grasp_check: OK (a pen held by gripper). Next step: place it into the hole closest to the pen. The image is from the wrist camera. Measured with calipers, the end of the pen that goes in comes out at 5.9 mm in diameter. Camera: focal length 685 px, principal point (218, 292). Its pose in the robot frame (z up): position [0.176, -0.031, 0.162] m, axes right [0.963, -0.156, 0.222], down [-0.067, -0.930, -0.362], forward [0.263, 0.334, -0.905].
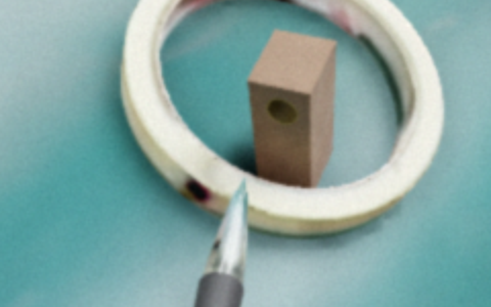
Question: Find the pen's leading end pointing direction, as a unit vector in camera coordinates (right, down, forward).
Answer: [0.19, -0.89, 0.42]

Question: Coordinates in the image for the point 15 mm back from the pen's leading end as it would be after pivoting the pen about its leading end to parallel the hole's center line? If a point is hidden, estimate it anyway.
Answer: (217, 231)

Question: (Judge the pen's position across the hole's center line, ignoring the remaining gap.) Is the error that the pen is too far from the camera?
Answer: No

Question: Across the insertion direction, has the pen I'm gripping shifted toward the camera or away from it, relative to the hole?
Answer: It has shifted toward the camera.

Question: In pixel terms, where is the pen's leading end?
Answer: (244, 178)

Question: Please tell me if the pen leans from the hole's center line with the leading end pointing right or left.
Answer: Left

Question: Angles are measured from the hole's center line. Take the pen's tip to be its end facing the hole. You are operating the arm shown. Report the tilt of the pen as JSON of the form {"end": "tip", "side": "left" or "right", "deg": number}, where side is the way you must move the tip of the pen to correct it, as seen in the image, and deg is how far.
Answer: {"end": "tip", "side": "right", "deg": 12.7}

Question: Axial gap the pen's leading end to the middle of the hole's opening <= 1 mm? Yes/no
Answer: No

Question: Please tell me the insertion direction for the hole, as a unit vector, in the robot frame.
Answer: [0.55, 0.84, 0.00]

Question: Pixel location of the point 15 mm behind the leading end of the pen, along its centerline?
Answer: (232, 236)

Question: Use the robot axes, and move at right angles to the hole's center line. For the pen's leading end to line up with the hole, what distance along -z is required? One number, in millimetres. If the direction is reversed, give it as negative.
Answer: 3

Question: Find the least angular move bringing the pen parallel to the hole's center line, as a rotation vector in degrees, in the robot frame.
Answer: [1, -1, -13]

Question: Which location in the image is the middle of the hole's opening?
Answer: (281, 111)

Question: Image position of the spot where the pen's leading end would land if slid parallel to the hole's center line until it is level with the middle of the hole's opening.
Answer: (282, 103)
